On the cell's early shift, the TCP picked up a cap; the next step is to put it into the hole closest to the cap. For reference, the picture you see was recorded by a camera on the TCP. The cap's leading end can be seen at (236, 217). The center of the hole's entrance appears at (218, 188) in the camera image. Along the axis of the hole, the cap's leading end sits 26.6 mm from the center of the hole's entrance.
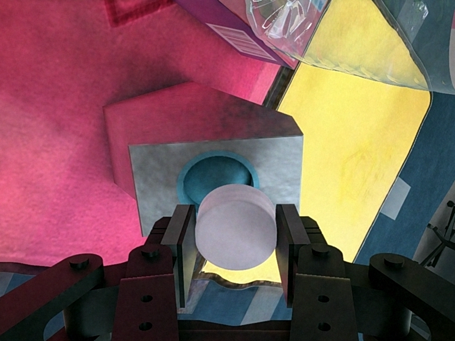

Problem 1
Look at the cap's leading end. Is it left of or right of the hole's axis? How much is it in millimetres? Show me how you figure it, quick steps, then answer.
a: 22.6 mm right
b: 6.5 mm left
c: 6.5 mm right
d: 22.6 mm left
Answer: Leading end at (236, 217), hole at (218, 188)
Gap along the axis ≈ 26.6 mm
Pushed straight in, it lands at (232, 187)
Its miss has a component of 13.8 px right
Scale that way ≈ 2.11 px/mm
Offset = 13.8 / 2.11 = 6.5 mm
So: c
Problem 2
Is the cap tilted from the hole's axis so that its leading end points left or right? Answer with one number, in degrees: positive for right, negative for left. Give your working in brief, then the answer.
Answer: Leading end at (236, 217)
10 mm back along its center line: (236, 231)
If it were straight, that would be at (239, 231)
The difference has a component of 2.9 px left
At about 2.54 px/mm, that's 2.9 / 2.54 = 1.1 mm
Its back end leans asin(1.1 / 10) = 6° that way, so its leading end points right
So: 6
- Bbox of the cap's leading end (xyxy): [198, 183, 276, 249]
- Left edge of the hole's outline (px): (182, 192)
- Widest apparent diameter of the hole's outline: 72 px
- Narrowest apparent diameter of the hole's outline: 62 px
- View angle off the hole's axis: 29 degrees
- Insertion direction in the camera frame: [-0.07, -0.45, 0.89]
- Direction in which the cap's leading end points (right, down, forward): [0.05, -0.45, 0.89]
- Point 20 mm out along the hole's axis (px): (220, 210)
